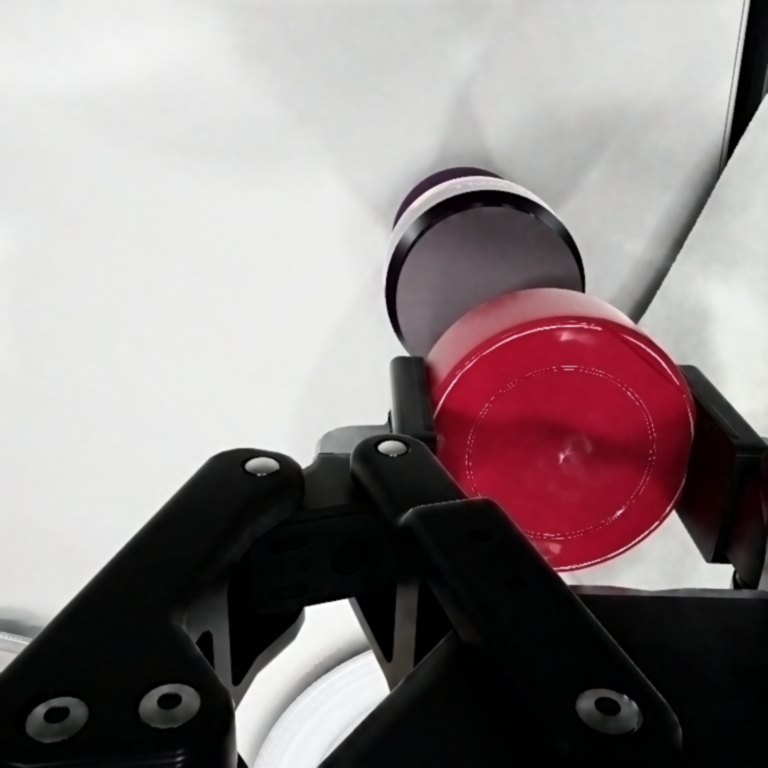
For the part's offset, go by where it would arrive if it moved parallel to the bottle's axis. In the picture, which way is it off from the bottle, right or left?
right
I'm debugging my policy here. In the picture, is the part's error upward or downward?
Downward
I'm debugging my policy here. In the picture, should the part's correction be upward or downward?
Upward
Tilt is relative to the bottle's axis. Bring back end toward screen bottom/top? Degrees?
Toward screen top, 3°
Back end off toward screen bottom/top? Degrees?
Toward screen bottom, 3°
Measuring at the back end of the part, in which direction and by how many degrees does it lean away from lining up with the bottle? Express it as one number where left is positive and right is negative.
-3°
